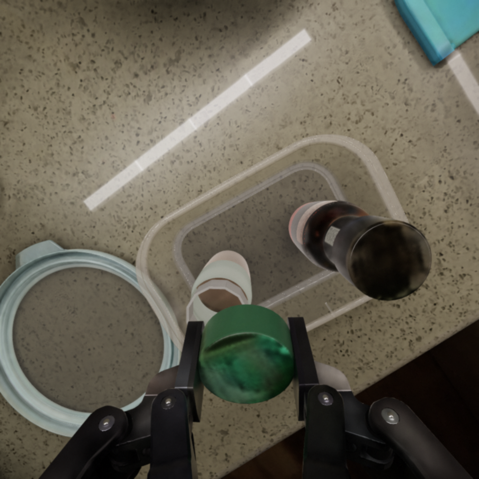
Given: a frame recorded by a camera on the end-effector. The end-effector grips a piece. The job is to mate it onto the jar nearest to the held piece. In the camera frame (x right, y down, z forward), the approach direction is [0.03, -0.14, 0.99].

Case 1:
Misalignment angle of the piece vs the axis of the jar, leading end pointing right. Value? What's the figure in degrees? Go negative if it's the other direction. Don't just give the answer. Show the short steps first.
Leading end at (246, 340)
10 mm back along its center line: (246, 357)
If it were straight, that would be at (246, 351)
The difference has a component of 1.3 px right
At about 2.32 px/mm, that's 1.3 / 2.32 = 0.6 mm
Its tail end leans asin(0.6 / 10) = 3° that way, so its leading end points left
Final answer: -3
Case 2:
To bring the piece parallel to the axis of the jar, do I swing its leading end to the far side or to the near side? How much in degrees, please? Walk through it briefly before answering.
If it were straight, the piece would be seen about 26° from end-on
It's seen about 44° from end-on
Its tail end leans 44 - 26 = 18° to the far side, so its leading end points to the near side
Final answer: Far side, 18°
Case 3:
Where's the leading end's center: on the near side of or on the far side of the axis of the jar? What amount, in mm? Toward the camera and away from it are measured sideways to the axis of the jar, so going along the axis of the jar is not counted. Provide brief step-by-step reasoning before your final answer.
Leading end at (246, 340), jar at (216, 316)
Gap along the axis ≈ 33.1 mm
Pushed straight on, it lands at (246, 313)
Its miss has a component of 7.4 px to the near side
Scale that way ≈ 1.67 px/mm
Offset = 7.4 / 1.67 = 4.4 mm
Final answer: Near side, 4.4 mm
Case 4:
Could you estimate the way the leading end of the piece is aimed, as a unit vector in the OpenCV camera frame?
[0.02, -0.44, 0.90]
